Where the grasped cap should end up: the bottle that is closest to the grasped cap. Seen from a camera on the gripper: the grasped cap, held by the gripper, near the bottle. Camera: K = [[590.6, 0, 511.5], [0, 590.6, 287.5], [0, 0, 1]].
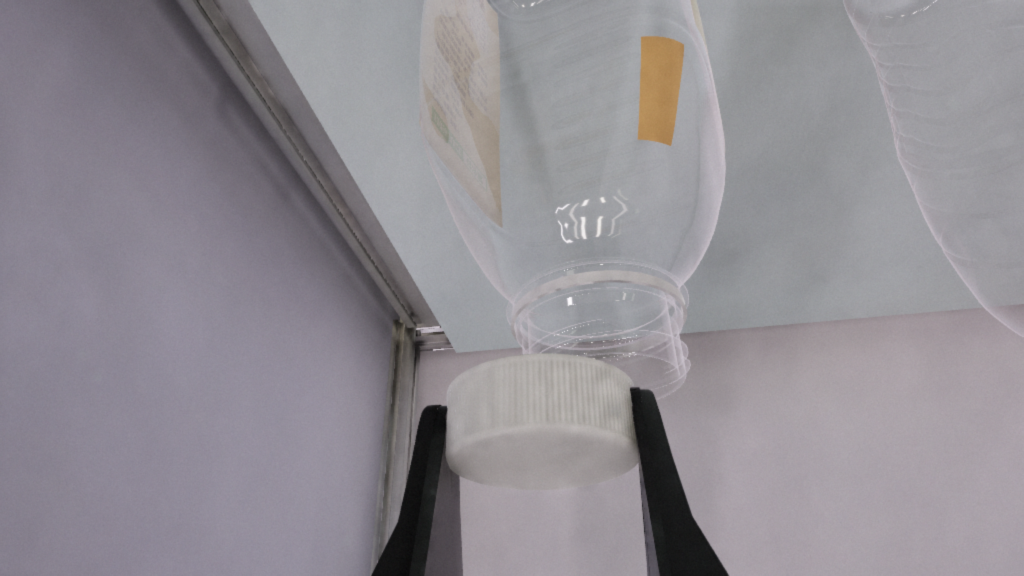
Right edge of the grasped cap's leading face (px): (634, 391)
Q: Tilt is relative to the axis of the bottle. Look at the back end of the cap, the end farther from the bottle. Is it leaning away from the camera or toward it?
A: Toward it
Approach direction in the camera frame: [-0.02, -0.86, 0.51]
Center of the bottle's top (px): (604, 384)
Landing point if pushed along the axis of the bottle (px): (539, 387)
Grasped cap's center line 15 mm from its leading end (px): (542, 460)
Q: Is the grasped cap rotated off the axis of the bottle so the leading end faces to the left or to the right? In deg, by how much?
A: 0°
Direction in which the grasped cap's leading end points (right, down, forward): [-0.01, -0.83, 0.56]
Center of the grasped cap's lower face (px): (540, 396)
